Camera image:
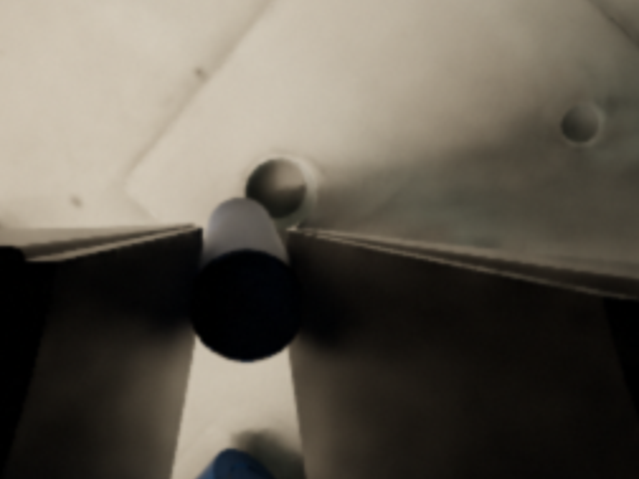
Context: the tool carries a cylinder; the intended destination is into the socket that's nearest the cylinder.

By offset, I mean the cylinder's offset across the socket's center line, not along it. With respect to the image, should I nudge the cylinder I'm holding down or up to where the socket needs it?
up
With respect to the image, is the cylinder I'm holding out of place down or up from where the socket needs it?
down
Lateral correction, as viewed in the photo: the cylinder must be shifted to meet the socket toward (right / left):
Right
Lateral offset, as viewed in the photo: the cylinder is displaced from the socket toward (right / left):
Left
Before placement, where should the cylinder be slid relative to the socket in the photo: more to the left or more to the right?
It should be slid more to the right.
